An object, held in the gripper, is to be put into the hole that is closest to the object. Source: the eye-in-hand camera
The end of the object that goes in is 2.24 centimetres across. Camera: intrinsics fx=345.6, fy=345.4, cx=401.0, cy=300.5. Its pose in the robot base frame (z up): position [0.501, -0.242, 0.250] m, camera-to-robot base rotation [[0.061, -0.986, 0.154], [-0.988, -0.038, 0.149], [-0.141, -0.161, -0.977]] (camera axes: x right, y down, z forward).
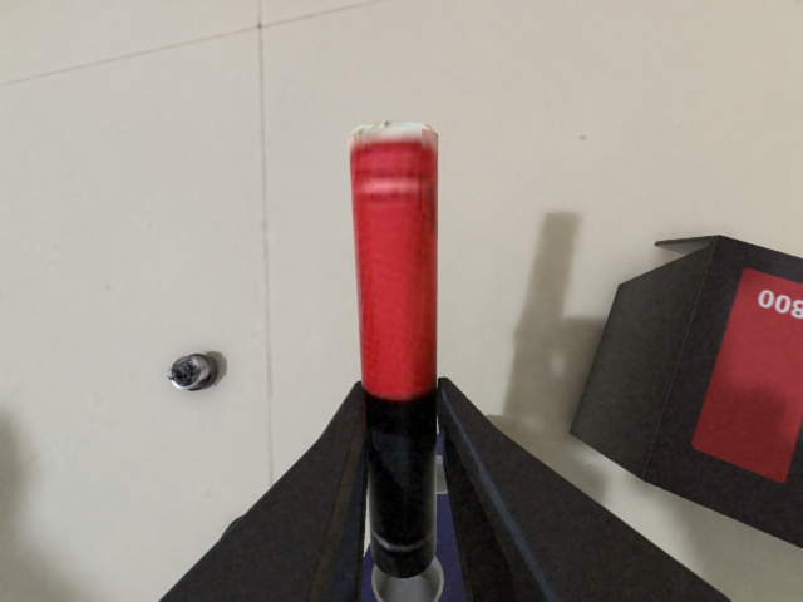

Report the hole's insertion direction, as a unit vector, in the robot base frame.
[-0.91, 0.00, -0.41]
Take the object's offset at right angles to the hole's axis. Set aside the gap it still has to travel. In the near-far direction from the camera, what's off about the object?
It's too near the camera.
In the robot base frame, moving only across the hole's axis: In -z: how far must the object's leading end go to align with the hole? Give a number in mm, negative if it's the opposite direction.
2.0
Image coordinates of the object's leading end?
(403, 549)
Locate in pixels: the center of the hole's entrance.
(407, 575)
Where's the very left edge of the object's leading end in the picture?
(371, 549)
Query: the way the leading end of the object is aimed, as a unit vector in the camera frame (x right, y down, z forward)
[0.02, 0.97, 0.26]
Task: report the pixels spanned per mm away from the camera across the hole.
2.8
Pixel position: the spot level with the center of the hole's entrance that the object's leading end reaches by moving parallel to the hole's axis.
(403, 581)
